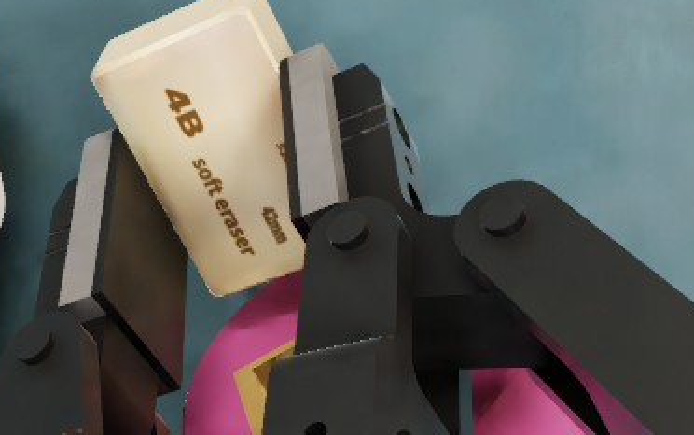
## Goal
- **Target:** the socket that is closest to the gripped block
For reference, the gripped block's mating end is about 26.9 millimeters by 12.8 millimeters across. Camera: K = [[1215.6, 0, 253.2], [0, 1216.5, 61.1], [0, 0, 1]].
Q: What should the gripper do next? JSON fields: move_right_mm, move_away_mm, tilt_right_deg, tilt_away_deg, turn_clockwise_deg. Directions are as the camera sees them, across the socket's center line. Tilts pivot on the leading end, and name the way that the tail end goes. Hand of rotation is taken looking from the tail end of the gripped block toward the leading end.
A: {"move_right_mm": -0.2, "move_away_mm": -20.0, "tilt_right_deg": -1, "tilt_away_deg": -5, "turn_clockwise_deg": -16}
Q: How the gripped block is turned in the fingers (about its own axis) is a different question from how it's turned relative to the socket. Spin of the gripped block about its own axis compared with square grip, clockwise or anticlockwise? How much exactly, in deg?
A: 0.1 degrees anticlockwise
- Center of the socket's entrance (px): (347, 349)
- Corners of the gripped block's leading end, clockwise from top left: (225, 262), (369, 207), (369, 248), (216, 305)
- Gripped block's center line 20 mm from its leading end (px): (238, 154)
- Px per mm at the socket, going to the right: 6.8
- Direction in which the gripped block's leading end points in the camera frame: [0.44, 0.84, 0.31]
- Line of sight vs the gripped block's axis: 63.2 degrees
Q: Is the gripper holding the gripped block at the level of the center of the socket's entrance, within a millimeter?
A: No
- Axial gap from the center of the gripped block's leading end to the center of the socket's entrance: 6.2 mm
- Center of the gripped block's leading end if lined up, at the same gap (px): (329, 319)
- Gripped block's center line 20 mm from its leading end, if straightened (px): (238, 159)
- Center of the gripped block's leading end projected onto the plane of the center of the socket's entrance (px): (310, 284)
